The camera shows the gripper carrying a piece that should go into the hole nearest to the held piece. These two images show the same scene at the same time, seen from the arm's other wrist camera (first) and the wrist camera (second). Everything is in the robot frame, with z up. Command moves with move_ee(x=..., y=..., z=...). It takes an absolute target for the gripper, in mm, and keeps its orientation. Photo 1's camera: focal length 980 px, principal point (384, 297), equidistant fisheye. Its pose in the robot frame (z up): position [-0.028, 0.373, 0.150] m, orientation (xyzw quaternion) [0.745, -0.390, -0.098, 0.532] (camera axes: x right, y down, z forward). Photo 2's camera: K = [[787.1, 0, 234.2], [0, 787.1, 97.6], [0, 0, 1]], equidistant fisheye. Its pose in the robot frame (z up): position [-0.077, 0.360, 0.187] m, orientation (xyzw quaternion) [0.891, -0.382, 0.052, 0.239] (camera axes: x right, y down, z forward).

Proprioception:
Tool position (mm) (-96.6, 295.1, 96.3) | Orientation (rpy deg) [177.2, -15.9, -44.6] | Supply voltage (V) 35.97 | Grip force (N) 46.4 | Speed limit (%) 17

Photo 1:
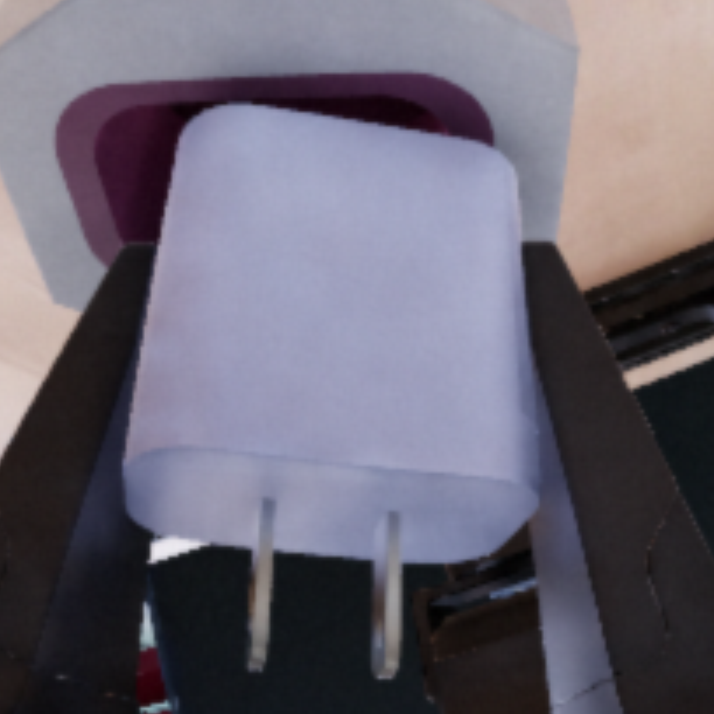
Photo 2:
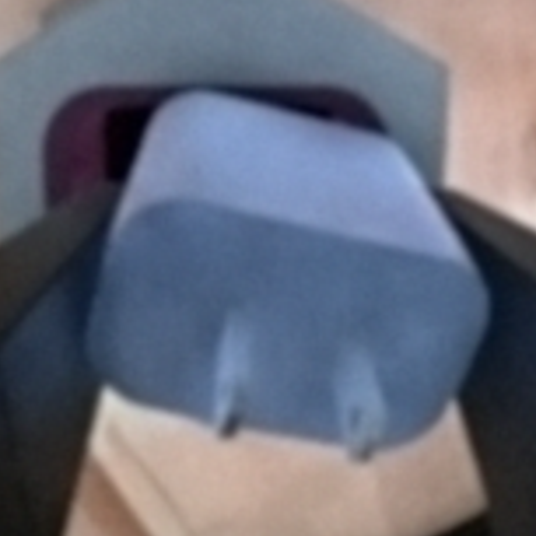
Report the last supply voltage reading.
35.97 V
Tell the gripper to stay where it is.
move_ee(x=-96.6, y=295.1, z=96.3)
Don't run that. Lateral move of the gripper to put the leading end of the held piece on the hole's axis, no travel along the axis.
move_ee(x=-104.2, y=299.7, z=94.4)
